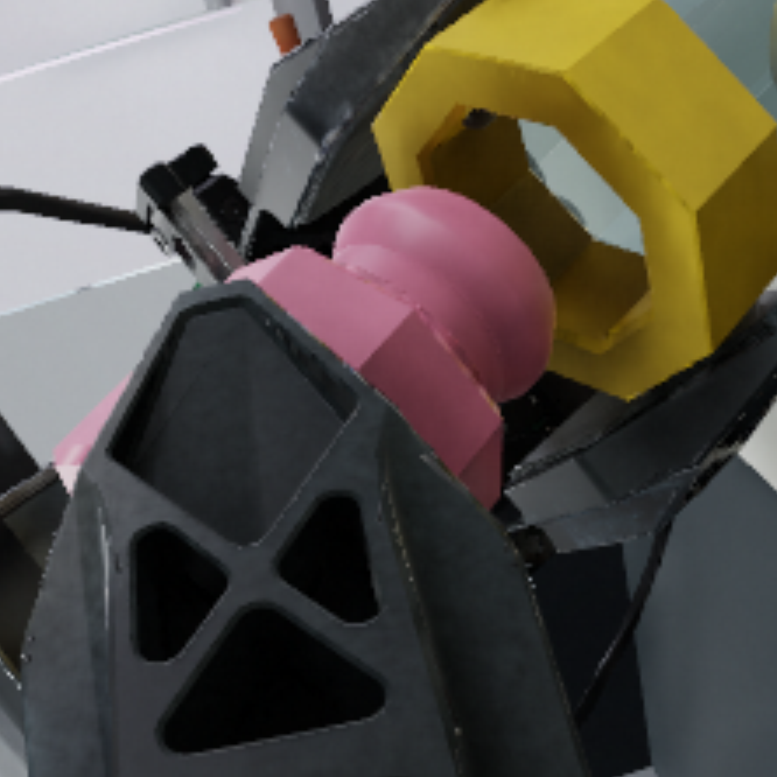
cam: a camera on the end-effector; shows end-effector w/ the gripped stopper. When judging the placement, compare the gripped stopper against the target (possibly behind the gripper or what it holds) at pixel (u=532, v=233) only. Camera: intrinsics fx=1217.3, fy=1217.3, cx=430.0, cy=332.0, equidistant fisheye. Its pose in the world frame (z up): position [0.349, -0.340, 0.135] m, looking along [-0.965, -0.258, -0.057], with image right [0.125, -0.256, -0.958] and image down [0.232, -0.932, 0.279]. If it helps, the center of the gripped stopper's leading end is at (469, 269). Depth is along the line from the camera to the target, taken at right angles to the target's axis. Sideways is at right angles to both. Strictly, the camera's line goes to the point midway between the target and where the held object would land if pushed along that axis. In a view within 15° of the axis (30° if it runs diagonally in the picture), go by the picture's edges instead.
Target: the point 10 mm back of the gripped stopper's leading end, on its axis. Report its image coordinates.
(402, 343)

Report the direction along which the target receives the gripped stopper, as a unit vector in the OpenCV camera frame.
[0.65, -0.60, 0.47]

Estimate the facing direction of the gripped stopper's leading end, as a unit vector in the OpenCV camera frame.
[0.58, -0.65, 0.49]

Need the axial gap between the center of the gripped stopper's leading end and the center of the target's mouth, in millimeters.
3.8

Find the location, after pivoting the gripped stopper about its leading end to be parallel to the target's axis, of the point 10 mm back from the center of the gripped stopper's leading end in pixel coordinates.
(395, 337)

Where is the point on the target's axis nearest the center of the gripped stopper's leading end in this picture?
(505, 258)

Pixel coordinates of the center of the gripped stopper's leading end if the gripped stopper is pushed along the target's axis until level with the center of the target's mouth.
(495, 245)

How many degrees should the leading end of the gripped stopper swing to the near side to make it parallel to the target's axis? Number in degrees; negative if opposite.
1

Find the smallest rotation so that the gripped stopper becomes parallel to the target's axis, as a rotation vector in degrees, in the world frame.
[-3, -3, 1]

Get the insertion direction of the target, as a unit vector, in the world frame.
[-0.51, 0.27, -0.81]

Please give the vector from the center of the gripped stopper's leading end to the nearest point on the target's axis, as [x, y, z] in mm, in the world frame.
[4.9, 1.2, -2.7]

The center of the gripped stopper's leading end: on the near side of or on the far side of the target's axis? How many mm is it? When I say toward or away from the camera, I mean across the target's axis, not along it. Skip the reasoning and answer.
5.6 mm to the far side

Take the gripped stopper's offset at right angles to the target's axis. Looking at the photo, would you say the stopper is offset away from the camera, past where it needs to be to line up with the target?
Yes

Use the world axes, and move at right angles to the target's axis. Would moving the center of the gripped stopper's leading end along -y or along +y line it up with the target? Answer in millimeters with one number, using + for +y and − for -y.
1.2
